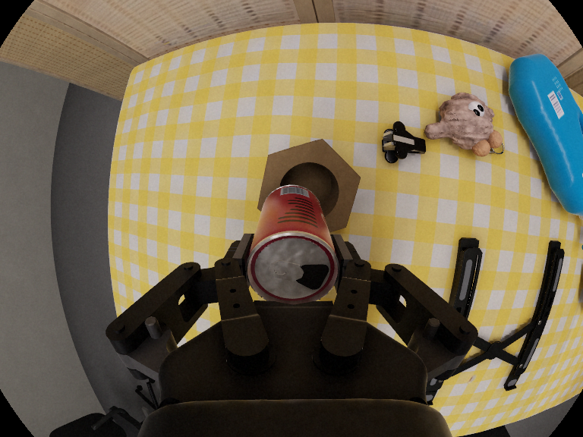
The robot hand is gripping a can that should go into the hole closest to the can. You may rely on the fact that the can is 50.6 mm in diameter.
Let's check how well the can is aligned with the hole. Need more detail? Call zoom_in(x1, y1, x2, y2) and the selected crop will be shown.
zoom_in(190, 90, 380, 280)
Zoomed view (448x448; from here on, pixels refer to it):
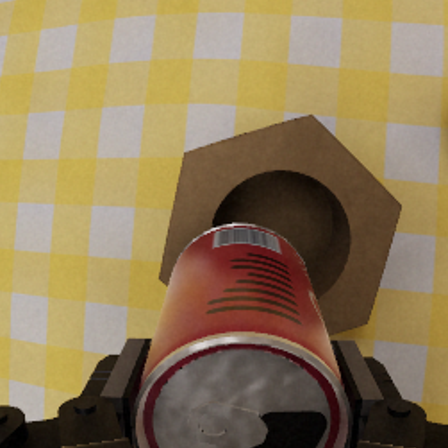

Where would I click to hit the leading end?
(239, 288)

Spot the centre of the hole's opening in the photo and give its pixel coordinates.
(280, 241)

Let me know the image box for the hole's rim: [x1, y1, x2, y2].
[209, 170, 350, 309]

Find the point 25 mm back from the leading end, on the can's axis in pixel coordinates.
(240, 318)

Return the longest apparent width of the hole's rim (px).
142

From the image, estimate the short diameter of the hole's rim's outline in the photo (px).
138

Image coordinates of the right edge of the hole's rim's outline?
(350, 242)

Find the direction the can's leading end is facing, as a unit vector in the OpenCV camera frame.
[0.00, -0.41, 0.91]

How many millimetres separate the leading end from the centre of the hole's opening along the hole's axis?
Can't tell exactly from nearly end-on: roughly 2 to 24 mm. A look from the side would settle it.

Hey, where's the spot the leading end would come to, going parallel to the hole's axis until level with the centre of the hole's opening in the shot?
(239, 284)

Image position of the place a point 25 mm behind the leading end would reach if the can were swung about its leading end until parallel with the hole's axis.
(240, 310)

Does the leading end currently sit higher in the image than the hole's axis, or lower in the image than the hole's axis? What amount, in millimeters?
16 mm lower

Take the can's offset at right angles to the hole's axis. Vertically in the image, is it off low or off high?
Low

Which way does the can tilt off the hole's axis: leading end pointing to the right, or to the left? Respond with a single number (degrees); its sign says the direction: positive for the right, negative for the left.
0

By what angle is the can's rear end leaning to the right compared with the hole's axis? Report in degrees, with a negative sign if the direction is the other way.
0

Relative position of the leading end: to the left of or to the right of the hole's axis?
left

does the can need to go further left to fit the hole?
no

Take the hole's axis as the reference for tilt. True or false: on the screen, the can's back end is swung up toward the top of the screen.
False
